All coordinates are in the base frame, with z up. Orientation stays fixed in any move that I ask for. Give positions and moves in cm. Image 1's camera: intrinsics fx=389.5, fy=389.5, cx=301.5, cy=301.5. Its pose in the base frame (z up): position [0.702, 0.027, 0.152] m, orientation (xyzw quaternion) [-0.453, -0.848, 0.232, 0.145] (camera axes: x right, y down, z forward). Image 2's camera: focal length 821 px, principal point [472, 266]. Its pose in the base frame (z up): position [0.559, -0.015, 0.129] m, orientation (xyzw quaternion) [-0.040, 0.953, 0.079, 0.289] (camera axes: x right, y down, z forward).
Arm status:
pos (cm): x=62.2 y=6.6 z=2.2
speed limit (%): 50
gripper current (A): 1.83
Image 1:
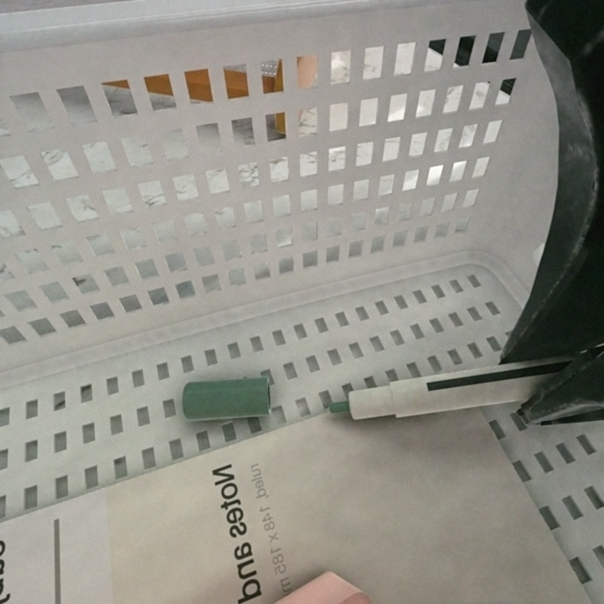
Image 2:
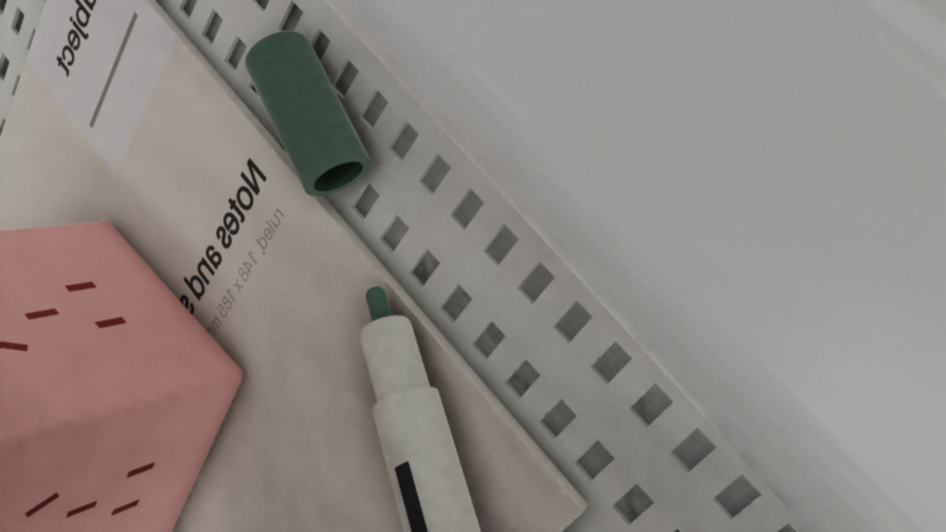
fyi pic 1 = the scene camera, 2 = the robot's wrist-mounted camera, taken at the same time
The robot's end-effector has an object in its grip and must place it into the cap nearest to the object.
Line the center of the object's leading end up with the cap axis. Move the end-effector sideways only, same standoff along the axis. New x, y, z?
x=61.7 y=6.2 z=2.4
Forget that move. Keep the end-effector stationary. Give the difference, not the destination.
x=0.0 y=0.0 z=0.0
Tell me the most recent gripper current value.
1.83 A
